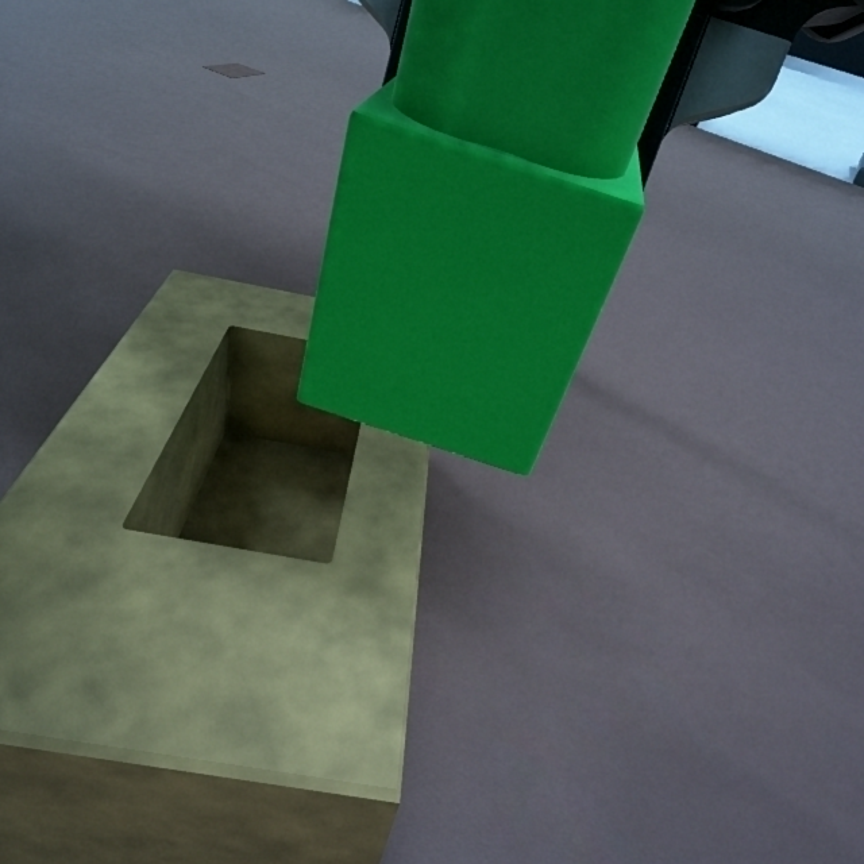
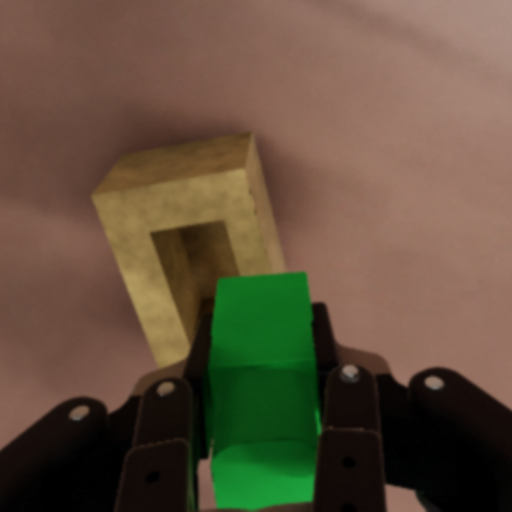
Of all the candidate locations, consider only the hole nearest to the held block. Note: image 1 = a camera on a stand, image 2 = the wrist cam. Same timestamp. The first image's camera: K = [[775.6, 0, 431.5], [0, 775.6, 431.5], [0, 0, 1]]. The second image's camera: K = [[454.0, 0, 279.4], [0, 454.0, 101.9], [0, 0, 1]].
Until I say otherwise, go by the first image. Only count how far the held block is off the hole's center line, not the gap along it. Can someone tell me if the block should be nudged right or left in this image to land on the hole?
It should be nudged left.
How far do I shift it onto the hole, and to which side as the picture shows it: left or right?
27.9 mm to the left
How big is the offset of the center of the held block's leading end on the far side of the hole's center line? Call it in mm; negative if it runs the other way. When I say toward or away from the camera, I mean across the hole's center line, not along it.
-6.7
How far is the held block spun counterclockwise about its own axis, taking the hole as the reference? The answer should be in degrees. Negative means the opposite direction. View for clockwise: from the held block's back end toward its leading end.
-8.2
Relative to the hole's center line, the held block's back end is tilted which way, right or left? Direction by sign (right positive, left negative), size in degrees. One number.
3.5
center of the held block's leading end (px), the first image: [452, 331]
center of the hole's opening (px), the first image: [271, 424]
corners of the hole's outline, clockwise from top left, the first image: [229, 325], [375, 353], [331, 564], [120, 528]
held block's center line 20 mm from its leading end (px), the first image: [488, 214]
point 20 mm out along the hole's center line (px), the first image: [279, 331]
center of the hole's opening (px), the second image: [205, 286]
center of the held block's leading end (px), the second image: [268, 343]
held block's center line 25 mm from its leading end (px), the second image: [269, 407]
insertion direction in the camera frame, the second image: [0.02, -0.33, 0.94]
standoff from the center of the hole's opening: 29.5 mm
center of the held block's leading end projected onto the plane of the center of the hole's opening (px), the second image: [271, 287]
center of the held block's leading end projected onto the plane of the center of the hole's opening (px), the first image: [418, 470]
